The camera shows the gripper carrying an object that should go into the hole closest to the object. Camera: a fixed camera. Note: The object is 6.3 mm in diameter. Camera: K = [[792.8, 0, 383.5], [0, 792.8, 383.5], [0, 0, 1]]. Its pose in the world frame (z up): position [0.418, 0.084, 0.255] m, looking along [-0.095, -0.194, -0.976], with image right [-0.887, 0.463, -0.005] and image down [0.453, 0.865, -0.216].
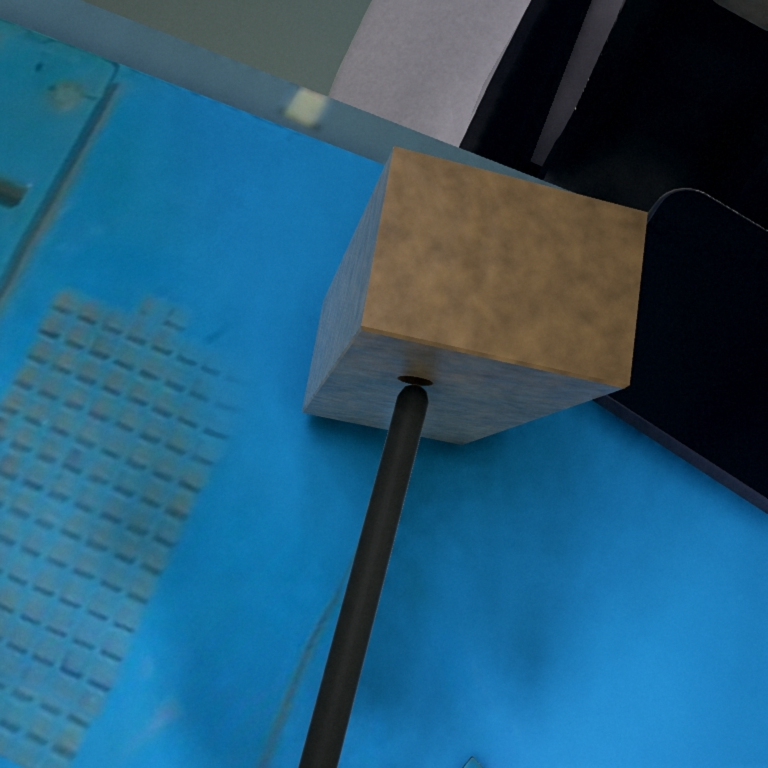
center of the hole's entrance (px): [415, 380]
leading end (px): [416, 386]
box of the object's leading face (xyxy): [404, 380, 429, 391]
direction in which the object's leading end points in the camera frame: [0.25, -0.90, 0.37]
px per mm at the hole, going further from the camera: 1.1
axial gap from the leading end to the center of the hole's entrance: 0.5 mm
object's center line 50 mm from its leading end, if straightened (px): [374, 645]
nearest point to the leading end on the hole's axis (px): [414, 383]
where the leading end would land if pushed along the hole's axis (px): [417, 383]

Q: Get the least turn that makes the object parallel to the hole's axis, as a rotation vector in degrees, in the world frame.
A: [-8, 6, 5]

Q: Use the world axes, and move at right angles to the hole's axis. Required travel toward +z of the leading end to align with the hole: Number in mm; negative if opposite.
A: 2.2

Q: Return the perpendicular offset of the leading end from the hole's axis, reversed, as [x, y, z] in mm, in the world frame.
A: [0.3, -0.3, 2.2]

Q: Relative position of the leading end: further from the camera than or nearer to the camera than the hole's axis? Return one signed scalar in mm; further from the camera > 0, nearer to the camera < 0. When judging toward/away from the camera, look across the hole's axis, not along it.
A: 2.2

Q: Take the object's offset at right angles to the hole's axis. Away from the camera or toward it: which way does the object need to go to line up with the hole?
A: toward

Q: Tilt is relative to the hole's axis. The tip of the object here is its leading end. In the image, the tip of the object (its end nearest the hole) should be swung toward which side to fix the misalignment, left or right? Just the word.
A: left

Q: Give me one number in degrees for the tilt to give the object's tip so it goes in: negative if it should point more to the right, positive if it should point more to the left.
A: +5°

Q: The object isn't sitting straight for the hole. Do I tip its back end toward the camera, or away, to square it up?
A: Away

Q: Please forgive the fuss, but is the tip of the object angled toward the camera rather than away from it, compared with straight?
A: No
